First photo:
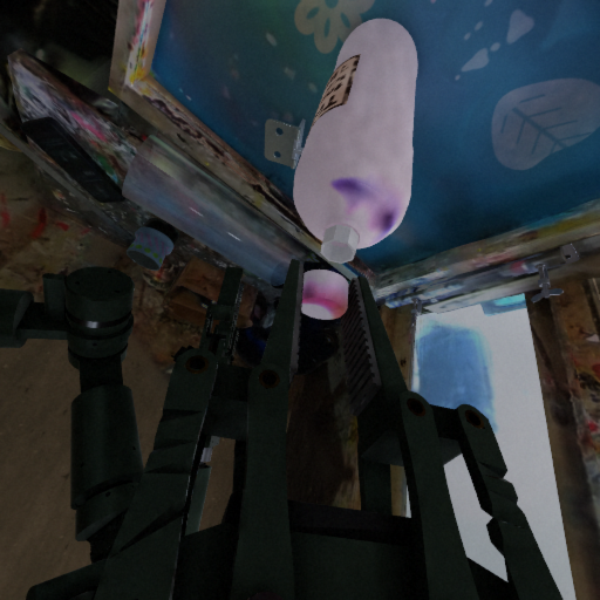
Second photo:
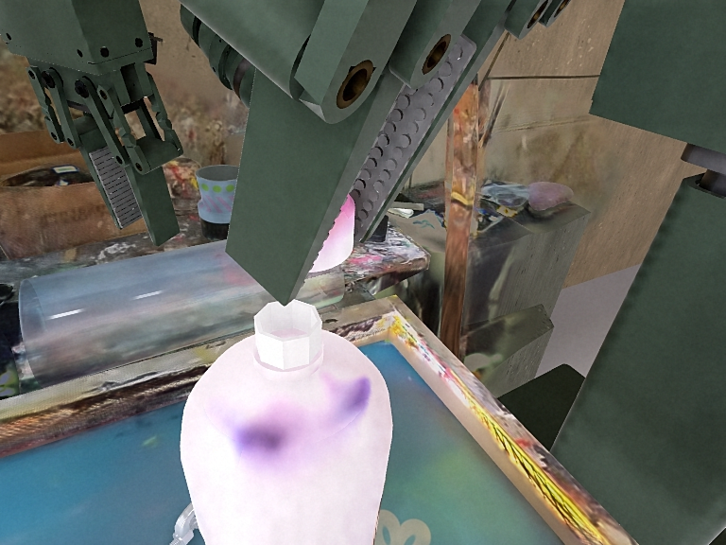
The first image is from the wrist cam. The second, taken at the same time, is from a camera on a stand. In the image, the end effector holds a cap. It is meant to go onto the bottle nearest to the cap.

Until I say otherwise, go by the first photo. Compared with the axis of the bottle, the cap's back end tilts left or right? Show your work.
Leading end at [323, 284]
10 mm back along its center line: [321, 299]
If it were straight, that would be at [320, 299]
The difference has a component of 1.8 px right
At about 1.88 px/mm, that's 1.8 / 1.88 = 1.0 mm
Its back end leans asin(1.0 / 10) = 6° that way, so its leading end points left
=> right
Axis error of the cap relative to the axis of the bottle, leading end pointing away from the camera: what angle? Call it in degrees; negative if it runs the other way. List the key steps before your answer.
Leading end at [323, 284]
10 mm back along its center line: [321, 299]
If it were straight, that would be at [320, 299]
The difference has a component of 0.2 px toward the camera
At about 0.9 px/mm, that's 0.2 / 0.9 = 0.2 mm
Its back end leans asin(0.2 / 10) = 1° that way, so its leading end points away from the camera
=> 1
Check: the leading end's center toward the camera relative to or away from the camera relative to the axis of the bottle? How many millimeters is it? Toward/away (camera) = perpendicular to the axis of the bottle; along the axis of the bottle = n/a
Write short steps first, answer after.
The first photo: leading end at [323, 284], bottle at [337, 252]
The second photo: leading end at [307, 245], bottle at [288, 318]
Let g be the gap along the axis, d the offset away from the first photo's camera, and s the offset to the right in the first photo
s ≈ -3.6 mm
In the first photo it looks 18.4 mm out along the axis: 0.78 g + 0.63 d + 0.01 s = 18.4
In the second photo it looks 6.4 mm across the axis (right is positive): -0.85 d - 0.52 s = 6.4
Solving: g = 27.9 mm, d = -5.3 mm
=> toward, 5.3 mm
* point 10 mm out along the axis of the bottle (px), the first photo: [334, 265]
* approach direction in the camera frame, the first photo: [0.24, -0.85, 0.46]
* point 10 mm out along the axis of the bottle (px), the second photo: [287, 294]
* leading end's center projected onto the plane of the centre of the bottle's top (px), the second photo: [307, 317]
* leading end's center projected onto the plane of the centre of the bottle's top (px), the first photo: [333, 245]
